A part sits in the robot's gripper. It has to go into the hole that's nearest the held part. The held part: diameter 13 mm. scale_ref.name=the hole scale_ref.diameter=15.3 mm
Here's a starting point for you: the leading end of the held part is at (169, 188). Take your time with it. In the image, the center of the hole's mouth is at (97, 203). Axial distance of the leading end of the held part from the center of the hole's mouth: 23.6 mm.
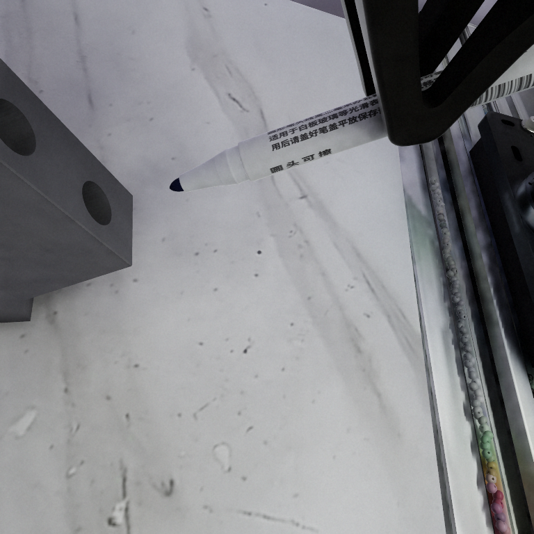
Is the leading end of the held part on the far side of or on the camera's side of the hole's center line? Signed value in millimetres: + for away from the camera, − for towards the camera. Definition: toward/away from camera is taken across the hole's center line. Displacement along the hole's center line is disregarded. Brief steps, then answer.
Leading end at (169, 188), hole at (97, 203)
Gap along the axis ≈ 23.6 mm
Pushed straight in, it lands at (107, 210)
Its miss has a component of 6.5 px away from the camera
Scale that way ≈ 1.46 px/mm
Offset = 6.5 / 1.46 = 4.5 mm
Answer: 4.5
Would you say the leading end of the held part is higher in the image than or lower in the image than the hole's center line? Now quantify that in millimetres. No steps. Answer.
Lower, 3.2 mm
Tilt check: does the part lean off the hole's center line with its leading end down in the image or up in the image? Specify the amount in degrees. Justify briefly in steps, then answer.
Leading end at (169, 188)
50 mm back along its center line: (314, 138)
If it were straight, that would be at (313, 137)
The difference has a component of 1.0 px down in the image
At about 3.32 px/mm, that's 1.0 / 3.32 = 0.3 mm
Its back end leans asin(0.3 / 50) = 0° that way
Answer: 0°
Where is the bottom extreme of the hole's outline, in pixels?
(107, 224)
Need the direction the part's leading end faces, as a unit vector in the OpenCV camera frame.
[-0.94, 0.28, 0.19]
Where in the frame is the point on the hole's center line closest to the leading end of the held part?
(161, 180)
